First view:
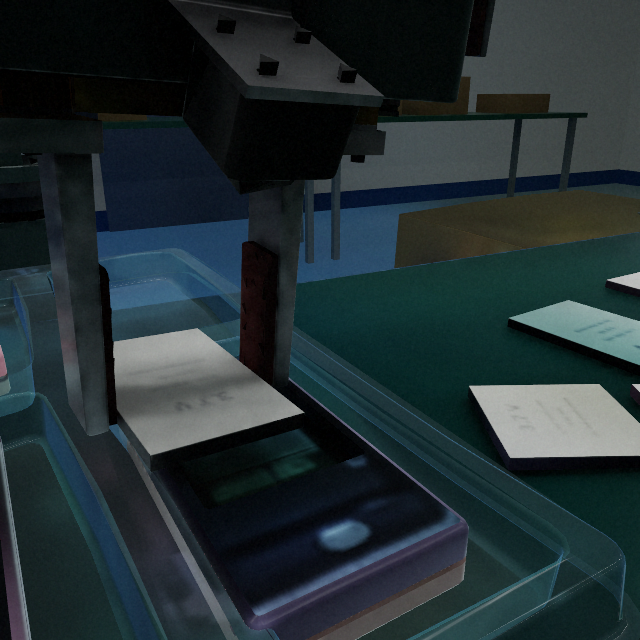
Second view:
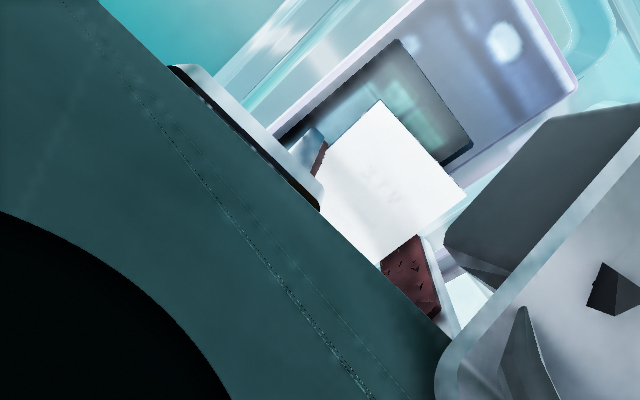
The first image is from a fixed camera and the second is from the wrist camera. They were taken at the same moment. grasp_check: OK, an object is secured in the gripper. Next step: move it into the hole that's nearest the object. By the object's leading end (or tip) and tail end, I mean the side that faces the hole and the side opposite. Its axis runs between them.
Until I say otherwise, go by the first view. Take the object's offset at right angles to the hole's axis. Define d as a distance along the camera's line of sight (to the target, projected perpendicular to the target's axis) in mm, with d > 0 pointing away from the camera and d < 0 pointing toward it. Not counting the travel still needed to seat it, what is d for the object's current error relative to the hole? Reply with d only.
7.5
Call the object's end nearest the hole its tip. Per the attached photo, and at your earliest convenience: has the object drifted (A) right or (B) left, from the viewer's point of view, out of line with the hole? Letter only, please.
B
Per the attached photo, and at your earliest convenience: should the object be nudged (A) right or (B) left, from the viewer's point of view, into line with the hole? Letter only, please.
A
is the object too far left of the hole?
yes
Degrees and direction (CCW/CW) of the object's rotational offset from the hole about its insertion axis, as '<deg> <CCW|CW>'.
4.4 CCW
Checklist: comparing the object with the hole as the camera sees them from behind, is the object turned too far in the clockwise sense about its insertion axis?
No
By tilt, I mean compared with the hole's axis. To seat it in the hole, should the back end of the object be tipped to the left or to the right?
left
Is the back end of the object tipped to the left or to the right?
right
